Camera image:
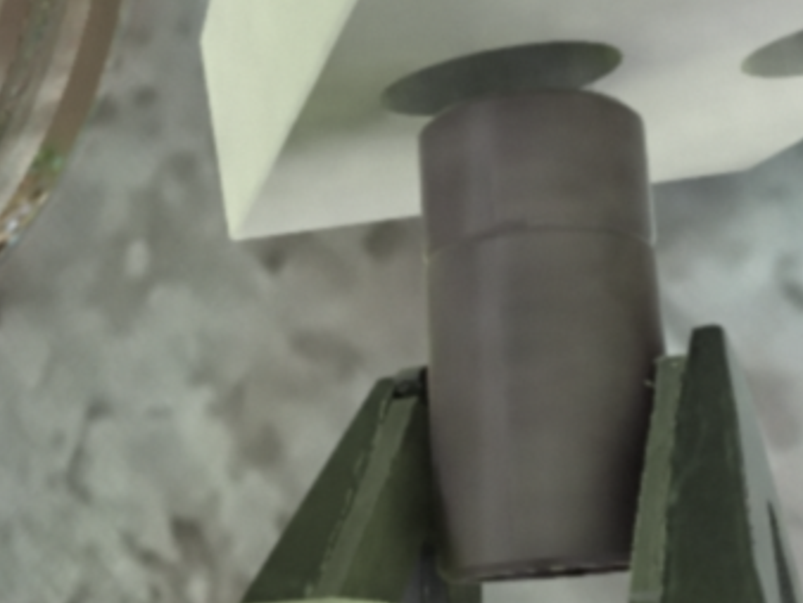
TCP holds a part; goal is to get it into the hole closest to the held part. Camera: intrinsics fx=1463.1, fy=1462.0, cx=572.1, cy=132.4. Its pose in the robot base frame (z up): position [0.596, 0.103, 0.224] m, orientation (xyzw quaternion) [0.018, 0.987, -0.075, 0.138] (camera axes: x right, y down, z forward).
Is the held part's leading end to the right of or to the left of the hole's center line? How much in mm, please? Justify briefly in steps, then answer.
Leading end at [530, 124], hole at [501, 80]
Gap along the axis ≈ 4.3 mm
Pushed straight in, it lands at [522, 82]
Its miss has a component of 20.2 px right
Scale that way ≈ 10.21 px/mm
Offset = 20.2 / 10.21 = 2.0 mm
=> Right, 2.0 mm
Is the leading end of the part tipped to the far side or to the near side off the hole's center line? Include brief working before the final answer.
If it were straight, the part would be seen about 78° from end-on
It's seen about 70° from end-on
Its tail end leans 78 - 70 = 8° to the near side, so its leading end points to the far side
=> Far side
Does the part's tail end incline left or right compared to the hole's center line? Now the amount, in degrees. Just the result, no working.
Left, 7°
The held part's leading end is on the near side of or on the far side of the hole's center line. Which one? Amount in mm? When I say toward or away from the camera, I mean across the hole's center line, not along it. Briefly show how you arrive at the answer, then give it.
Leading end at [530, 124], hole at [501, 80]
Gap along the axis ≈ 4.3 mm
Pushed straight in, it lands at [522, 82]
Its miss has a component of 5.9 px to the far side
Scale that way ≈ 2.46 px/mm
Offset = 5.9 / 2.46 = 2.4 mm
=> Far side, 2.4 mm
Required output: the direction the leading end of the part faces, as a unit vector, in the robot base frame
[0.11, -0.98, -0.16]
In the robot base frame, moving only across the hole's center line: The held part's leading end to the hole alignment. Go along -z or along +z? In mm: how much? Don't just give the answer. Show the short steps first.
Move right ≈ -2.0 mm, along [-0.94, -0.18, -0.28]
Move to the far side ≈ -2.4 mm, along [0.27, 0.05, -0.96]
z: -2.0 × -0.28 + -2.4 × -0.96 = 2.9 mm
=> +z, 2.9 mm
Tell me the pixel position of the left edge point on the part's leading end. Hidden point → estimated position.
[417, 133]
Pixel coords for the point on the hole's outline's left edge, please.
[378, 104]
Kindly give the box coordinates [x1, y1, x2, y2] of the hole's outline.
[377, 40, 623, 116]
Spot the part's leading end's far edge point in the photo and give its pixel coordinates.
[535, 159]
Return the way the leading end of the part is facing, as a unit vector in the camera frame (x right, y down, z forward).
[-0.08, -0.94, 0.33]
